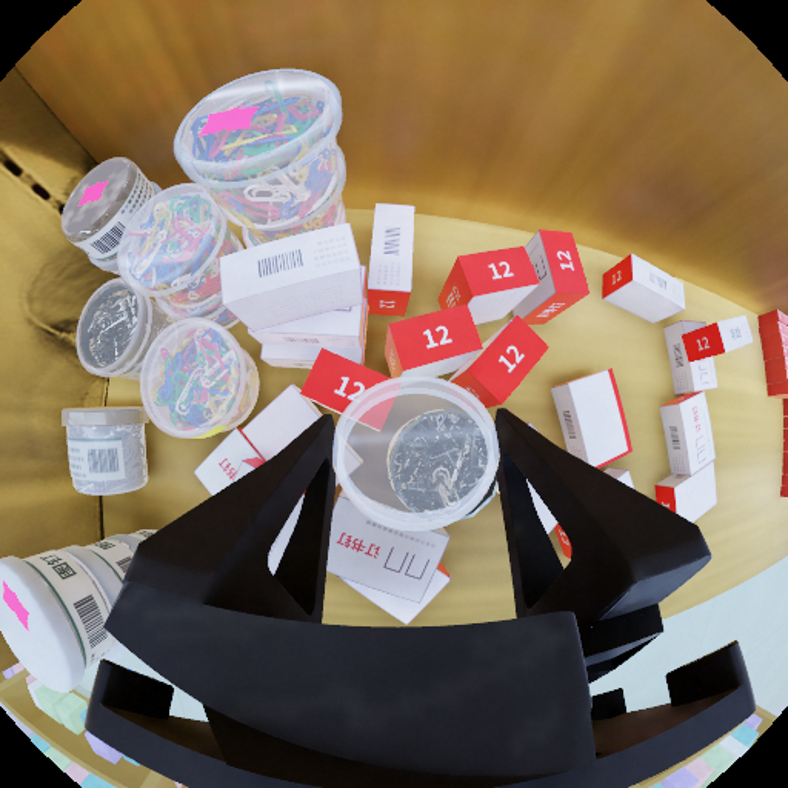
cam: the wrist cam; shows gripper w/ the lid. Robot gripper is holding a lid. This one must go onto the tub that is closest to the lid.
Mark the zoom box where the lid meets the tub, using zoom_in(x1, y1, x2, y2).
zoom_in(230, 250, 590, 610)
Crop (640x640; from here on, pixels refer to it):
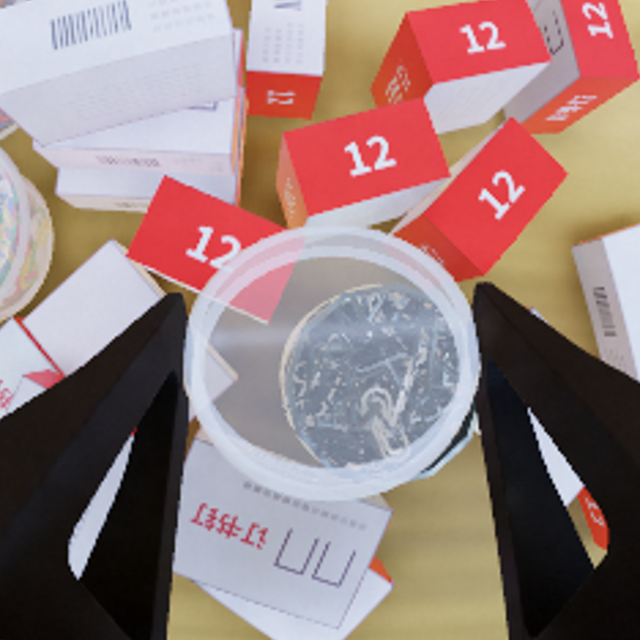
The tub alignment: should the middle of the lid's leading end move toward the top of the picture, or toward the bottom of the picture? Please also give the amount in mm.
7.6 mm down
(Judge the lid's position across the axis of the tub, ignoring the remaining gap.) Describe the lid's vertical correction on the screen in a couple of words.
Move it down
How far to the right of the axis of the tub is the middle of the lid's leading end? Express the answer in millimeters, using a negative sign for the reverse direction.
-17.0
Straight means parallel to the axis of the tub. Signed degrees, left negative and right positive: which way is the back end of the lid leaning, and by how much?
-6°
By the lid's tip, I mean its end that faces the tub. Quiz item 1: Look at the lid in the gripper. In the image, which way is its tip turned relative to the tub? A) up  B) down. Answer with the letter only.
B
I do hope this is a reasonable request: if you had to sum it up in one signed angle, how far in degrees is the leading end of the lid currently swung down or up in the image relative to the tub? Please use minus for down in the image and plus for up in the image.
-29°
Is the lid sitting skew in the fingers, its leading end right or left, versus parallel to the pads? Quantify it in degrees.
0°
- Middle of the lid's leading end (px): [331, 360]
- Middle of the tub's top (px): [390, 386]
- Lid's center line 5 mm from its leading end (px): [331, 349]
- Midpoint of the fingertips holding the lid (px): [329, 313]
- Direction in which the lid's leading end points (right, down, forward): [0.06, 0.59, 0.81]
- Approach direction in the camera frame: [-0.06, 0.12, 0.99]
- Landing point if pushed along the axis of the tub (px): [318, 355]
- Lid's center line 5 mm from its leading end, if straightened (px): [334, 362]
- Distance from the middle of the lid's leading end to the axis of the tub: 18.6 mm
